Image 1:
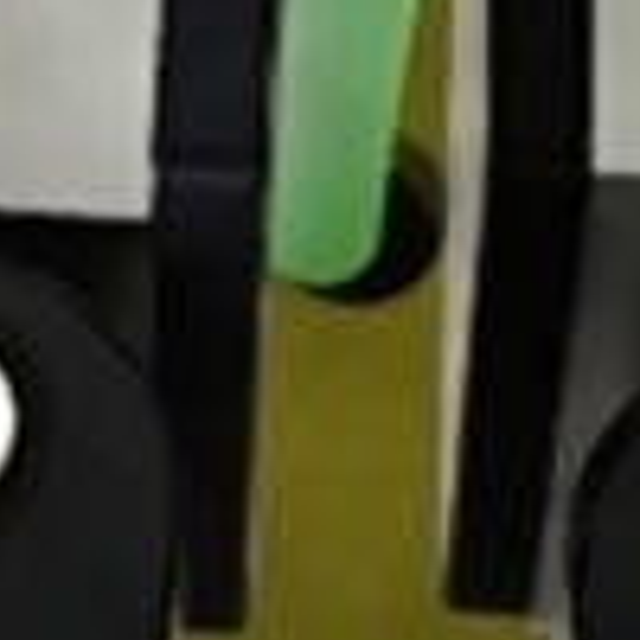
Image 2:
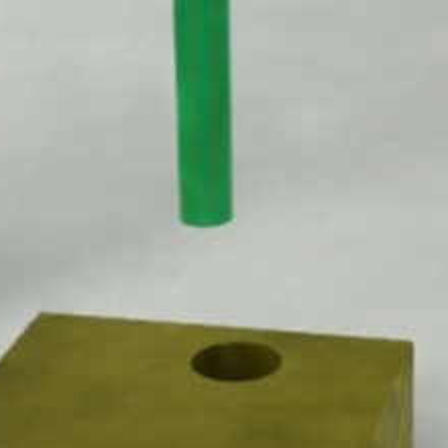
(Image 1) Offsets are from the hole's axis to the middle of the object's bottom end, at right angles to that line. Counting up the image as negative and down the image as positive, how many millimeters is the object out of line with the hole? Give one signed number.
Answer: +3.9 mm
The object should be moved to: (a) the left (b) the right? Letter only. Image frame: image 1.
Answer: b
